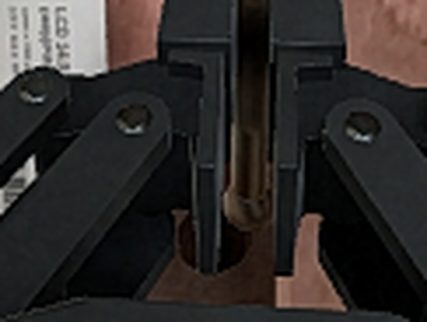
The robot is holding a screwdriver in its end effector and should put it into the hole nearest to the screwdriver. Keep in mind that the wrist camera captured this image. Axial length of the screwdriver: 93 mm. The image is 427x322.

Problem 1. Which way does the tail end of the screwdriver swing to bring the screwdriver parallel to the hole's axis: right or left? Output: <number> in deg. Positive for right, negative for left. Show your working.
Leading end at x=250, y=209
30 mm back along its center line: x=252, y=53
If it were straight, that would be at x=235, y=45
The difference has a component of 15.1 px right
At about 7.65 px/mm, that's 15.1 / 7.65 = 2.0 mm
Its tail end leans asin(2.0 / 30) = 4° that way, so its leading end points left
Answer: -4
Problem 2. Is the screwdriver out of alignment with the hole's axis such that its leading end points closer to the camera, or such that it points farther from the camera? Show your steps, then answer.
Leading end at x=250, y=209
30 mm back along its center line: x=252, y=53
If it were straight, that would be at x=235, y=45
The difference has a component of 9.4 px closer to the camera
At about 5.37 px/mm, that's 9.4 / 5.37 = 1.8 mm
Its tail end leans asin(1.8 / 30) = 3° that way, so its leading end points farther from the camera
Answer: farther
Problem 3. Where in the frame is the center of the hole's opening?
x=213, y=236
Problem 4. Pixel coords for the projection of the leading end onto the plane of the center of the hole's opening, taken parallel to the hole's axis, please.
x=253, y=236
